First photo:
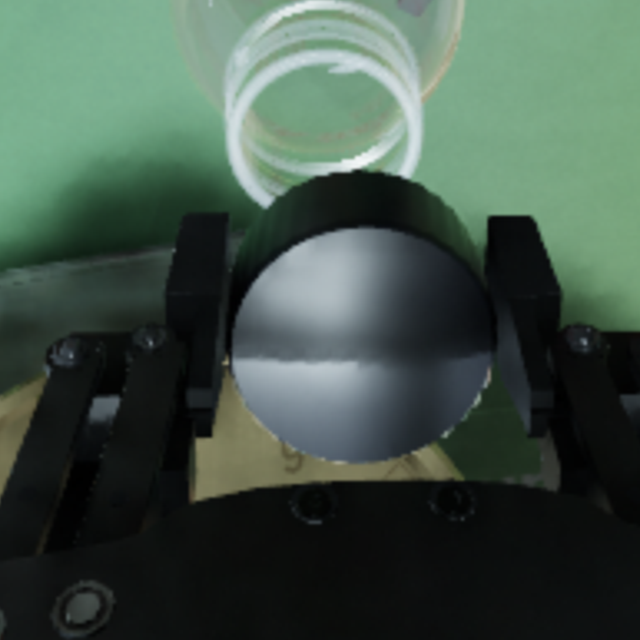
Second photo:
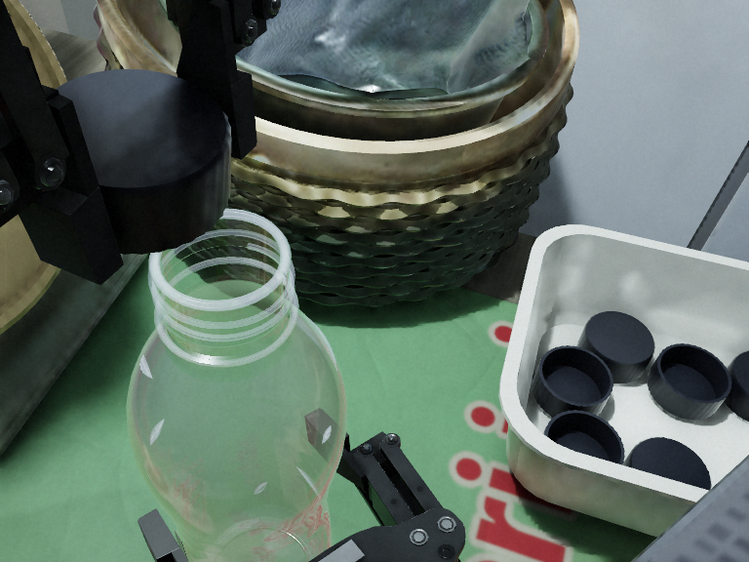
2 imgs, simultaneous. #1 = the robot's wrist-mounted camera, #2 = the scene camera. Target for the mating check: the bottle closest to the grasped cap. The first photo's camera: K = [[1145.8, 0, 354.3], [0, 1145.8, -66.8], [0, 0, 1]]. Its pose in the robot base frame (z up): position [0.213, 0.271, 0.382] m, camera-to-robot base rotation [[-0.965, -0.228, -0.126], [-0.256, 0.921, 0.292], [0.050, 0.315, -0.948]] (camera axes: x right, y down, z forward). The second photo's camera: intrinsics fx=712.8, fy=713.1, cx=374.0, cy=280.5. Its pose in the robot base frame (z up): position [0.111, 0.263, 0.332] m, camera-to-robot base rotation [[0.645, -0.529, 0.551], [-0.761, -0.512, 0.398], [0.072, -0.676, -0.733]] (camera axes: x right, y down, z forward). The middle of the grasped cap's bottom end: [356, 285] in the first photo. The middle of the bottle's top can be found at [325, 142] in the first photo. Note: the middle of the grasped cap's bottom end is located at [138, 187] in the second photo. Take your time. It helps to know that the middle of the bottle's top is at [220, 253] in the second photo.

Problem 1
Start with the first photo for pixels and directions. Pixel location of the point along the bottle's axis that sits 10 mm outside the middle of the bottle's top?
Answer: [326, 172]
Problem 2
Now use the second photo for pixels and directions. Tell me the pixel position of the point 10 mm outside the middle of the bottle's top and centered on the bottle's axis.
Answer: [216, 222]
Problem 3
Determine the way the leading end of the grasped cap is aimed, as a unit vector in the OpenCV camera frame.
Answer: [-0.17, 0.64, 0.75]
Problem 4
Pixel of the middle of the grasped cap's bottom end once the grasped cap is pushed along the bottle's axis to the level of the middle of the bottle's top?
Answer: [150, 240]
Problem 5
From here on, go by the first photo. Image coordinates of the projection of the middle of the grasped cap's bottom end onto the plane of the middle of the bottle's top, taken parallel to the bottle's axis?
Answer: [351, 228]
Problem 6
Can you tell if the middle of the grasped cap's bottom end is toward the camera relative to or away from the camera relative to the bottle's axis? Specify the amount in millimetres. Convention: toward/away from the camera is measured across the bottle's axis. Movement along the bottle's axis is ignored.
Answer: away, 17.1 mm
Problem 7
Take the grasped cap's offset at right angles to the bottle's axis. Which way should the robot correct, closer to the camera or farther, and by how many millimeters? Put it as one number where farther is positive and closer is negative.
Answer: -17.1 mm
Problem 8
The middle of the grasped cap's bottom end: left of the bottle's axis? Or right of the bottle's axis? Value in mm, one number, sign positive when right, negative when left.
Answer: 3.6
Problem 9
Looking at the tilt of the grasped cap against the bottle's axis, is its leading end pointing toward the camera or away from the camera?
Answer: away
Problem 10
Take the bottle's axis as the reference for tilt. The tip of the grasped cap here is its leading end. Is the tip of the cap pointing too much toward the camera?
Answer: No
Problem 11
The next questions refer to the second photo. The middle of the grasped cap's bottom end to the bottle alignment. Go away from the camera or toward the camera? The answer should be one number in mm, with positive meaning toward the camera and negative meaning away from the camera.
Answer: 8.0
